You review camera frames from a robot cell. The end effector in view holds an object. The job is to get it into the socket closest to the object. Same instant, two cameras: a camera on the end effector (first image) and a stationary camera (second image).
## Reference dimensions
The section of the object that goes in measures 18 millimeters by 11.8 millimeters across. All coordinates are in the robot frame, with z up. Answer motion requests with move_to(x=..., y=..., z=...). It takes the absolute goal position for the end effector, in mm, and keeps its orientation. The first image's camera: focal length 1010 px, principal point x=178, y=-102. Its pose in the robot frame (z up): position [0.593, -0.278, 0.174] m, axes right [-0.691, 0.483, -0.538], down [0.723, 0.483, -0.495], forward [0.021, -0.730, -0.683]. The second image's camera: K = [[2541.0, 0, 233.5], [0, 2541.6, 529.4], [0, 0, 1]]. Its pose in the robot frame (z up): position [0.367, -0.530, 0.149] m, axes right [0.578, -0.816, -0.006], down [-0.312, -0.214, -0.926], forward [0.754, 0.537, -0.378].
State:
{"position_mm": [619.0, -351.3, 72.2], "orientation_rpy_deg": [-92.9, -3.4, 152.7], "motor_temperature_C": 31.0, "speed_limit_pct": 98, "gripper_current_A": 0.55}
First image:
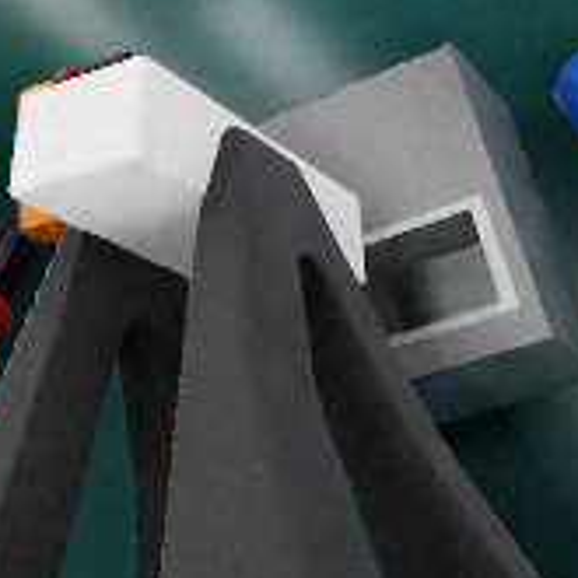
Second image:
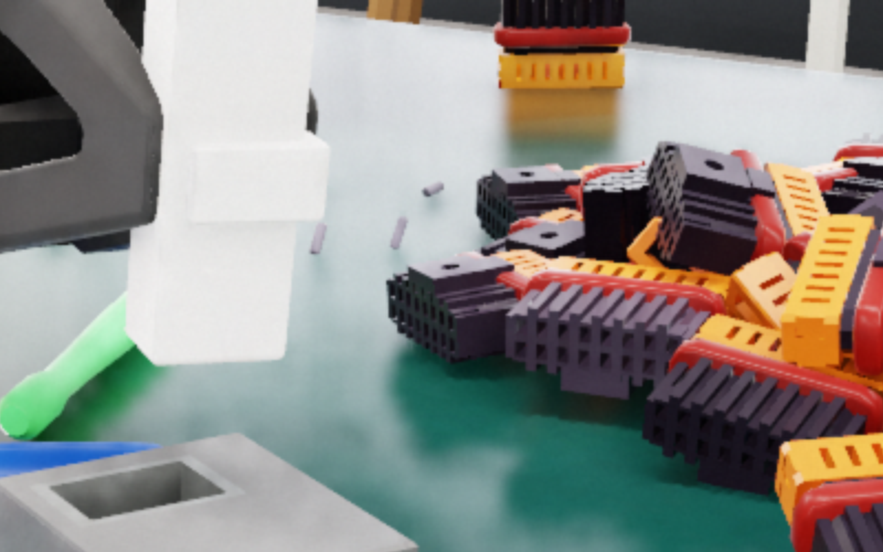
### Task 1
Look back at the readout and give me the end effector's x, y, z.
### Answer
[619.0, -351.3, 72.2]
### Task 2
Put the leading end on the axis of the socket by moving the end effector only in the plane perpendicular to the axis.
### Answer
move_to(x=611.2, y=-346.0, z=72.2)
